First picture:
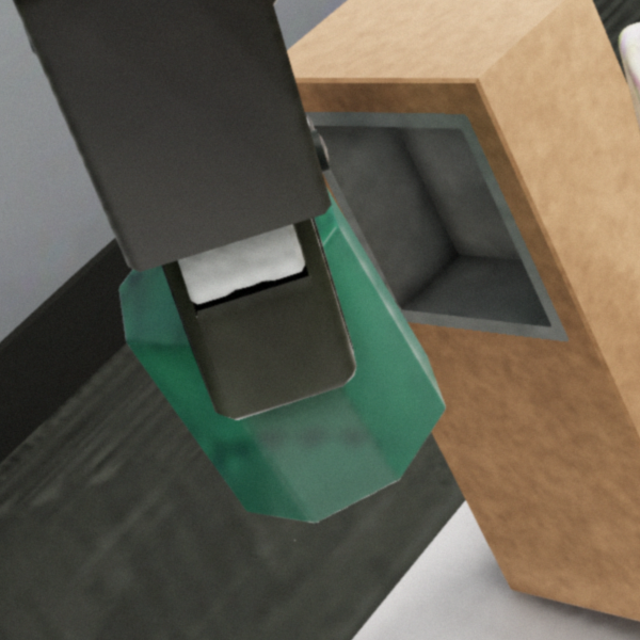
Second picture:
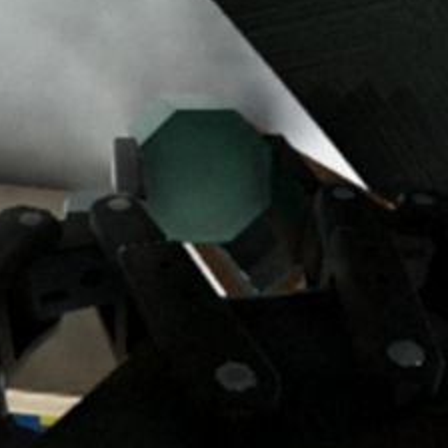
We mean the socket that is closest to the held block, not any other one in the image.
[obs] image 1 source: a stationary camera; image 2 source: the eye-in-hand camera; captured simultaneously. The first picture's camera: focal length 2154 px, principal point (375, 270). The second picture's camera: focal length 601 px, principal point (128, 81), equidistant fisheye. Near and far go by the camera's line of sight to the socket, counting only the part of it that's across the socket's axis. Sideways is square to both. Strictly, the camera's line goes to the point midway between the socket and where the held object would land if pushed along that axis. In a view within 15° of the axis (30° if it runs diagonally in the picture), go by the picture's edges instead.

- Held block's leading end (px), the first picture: (341, 266)
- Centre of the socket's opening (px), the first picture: (428, 224)
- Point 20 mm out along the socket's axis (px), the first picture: (356, 292)
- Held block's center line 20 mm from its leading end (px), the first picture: (276, 352)
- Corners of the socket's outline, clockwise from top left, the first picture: (308, 124), (461, 128), (552, 327), (400, 309)
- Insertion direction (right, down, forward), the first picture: [0.62, -0.59, 0.51]
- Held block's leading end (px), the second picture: (235, 202)
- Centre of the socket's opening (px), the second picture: (280, 230)
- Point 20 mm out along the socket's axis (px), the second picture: (249, 189)
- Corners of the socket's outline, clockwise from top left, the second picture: (217, 243), (297, 175), (352, 213), (259, 294)
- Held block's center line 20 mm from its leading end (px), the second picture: (191, 158)
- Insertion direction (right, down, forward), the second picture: [0.61, 0.76, 0.23]
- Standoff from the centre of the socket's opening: 25.0 mm
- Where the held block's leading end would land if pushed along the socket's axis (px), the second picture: (276, 254)
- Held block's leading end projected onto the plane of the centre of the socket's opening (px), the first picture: (434, 180)
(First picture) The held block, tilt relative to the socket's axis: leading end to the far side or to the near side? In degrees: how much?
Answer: 1° to the far side
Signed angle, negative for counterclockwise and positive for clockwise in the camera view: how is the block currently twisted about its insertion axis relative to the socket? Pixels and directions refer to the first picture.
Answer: 3°
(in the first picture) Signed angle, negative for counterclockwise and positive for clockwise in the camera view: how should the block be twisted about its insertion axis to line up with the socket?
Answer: -3°
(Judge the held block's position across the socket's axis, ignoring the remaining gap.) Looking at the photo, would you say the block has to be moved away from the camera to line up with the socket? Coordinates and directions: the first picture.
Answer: Yes
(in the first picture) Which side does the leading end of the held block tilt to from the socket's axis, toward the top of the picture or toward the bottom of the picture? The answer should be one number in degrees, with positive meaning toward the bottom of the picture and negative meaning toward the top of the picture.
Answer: -9
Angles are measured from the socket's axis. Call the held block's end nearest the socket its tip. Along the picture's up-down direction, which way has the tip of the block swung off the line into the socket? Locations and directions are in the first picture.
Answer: Upward
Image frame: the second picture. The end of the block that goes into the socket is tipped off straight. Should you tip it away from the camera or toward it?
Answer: away
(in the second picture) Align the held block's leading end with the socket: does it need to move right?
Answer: Yes
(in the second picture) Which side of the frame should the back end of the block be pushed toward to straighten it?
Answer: Right
